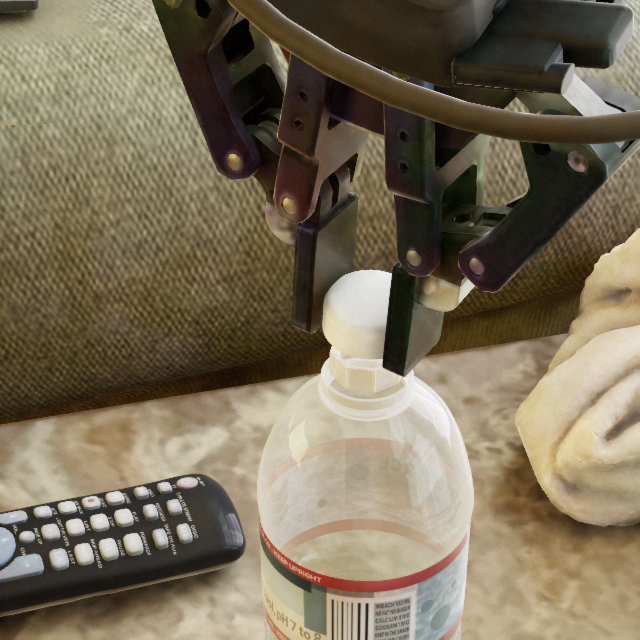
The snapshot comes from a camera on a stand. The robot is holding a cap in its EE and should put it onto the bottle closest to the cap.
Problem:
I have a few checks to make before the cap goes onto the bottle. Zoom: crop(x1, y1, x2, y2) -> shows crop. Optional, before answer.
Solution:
crop(290, 250, 460, 420)
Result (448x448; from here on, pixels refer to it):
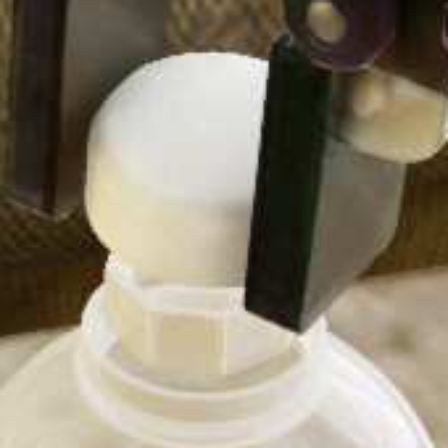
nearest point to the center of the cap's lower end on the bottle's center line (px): (205, 214)
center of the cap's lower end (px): (210, 201)

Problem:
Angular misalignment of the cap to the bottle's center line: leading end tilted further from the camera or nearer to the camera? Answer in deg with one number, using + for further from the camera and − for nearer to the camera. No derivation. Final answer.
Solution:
7

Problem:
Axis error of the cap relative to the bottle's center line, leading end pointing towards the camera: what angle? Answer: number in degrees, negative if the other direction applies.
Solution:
-7
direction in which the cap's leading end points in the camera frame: [-0.01, 0.72, 0.69]
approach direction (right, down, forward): [0.00, 0.81, 0.59]
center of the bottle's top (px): (204, 258)
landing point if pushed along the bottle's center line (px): (209, 245)

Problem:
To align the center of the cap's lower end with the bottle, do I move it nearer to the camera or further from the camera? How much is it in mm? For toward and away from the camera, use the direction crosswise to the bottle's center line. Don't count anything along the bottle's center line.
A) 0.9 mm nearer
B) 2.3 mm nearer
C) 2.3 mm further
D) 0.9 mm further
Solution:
B
